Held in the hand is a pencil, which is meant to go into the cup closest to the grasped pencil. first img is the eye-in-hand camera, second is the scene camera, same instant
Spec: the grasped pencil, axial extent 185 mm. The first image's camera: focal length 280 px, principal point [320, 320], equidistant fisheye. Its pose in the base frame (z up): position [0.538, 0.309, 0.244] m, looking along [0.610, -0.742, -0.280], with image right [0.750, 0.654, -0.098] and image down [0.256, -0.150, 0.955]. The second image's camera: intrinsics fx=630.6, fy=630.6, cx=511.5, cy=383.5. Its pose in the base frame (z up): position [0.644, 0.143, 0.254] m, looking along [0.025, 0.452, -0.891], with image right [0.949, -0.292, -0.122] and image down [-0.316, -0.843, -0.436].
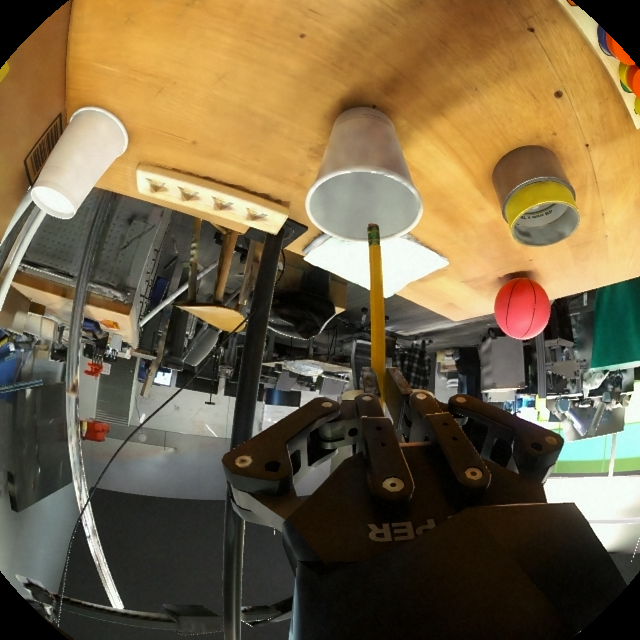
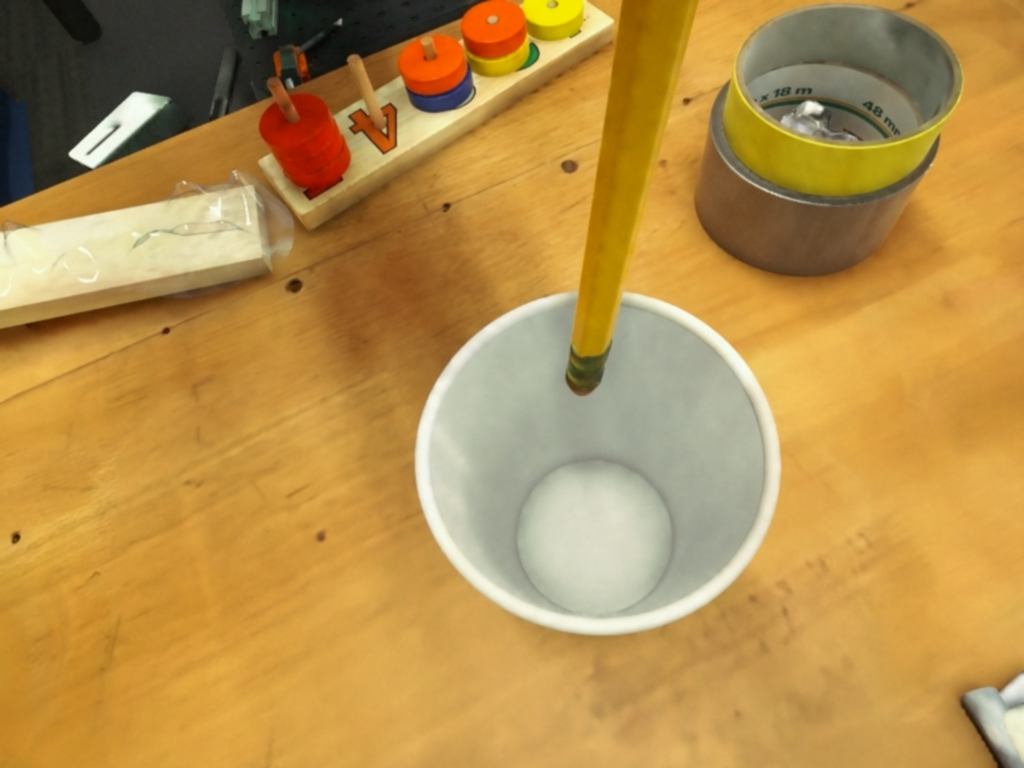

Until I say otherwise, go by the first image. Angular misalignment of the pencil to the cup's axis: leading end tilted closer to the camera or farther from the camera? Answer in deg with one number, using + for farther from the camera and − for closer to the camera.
-6
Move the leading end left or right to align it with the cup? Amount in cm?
left, 0.68 cm
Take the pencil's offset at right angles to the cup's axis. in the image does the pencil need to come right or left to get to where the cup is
left
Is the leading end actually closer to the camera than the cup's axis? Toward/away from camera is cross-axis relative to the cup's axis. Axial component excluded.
yes
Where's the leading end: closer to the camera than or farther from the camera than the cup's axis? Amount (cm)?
closer, 0.43 cm
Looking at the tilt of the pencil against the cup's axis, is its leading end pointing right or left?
left
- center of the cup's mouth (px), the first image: [363, 211]
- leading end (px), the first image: [373, 223]
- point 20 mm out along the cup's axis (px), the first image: [363, 233]
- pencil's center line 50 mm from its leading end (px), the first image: [376, 290]
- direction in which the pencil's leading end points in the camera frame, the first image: [0.02, -0.98, 0.20]
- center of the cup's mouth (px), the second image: [590, 439]
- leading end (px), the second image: [583, 384]
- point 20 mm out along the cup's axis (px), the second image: [590, 406]
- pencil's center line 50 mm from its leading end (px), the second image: [613, 240]
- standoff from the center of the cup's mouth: 1.44 cm
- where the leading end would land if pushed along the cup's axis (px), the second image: [584, 409]
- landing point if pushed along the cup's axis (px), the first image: [373, 208]
